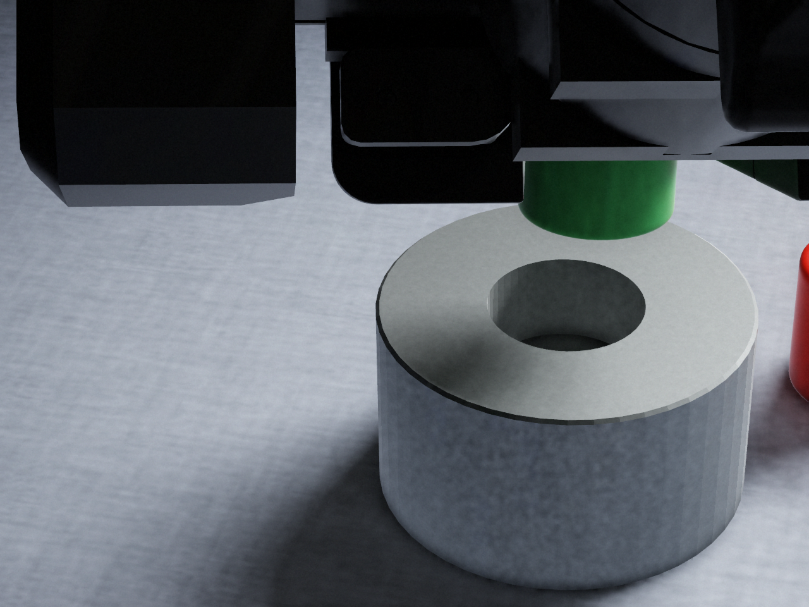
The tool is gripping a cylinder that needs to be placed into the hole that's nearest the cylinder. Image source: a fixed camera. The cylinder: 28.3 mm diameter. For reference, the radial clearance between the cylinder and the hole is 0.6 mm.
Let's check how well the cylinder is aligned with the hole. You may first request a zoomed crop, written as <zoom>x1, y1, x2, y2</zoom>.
<zoom>380, 100, 700, 420</zoom>
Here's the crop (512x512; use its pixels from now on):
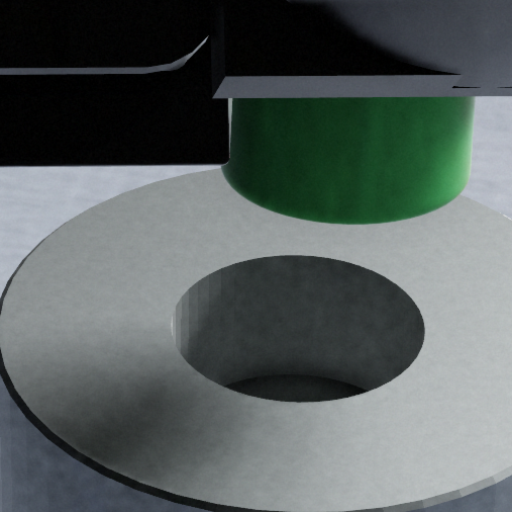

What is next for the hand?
Swing the cylinder's top 9° closer to the camera, pivoting on its bottom. Shift the cylinder 4.7 mm left and 1.4 mm closer to the camera. Then guide it straight in.
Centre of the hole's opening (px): (297, 326)
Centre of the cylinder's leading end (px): (344, 176)
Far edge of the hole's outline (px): (300, 255)
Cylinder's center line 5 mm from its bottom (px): (346, 135)
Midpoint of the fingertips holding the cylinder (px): (320, 16)
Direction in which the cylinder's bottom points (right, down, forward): [-0.01, 0.89, 0.45]
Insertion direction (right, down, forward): [0.01, 0.81, 0.58]
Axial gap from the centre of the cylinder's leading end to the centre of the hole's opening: 20.2 mm
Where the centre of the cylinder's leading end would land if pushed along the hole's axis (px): (338, 321)
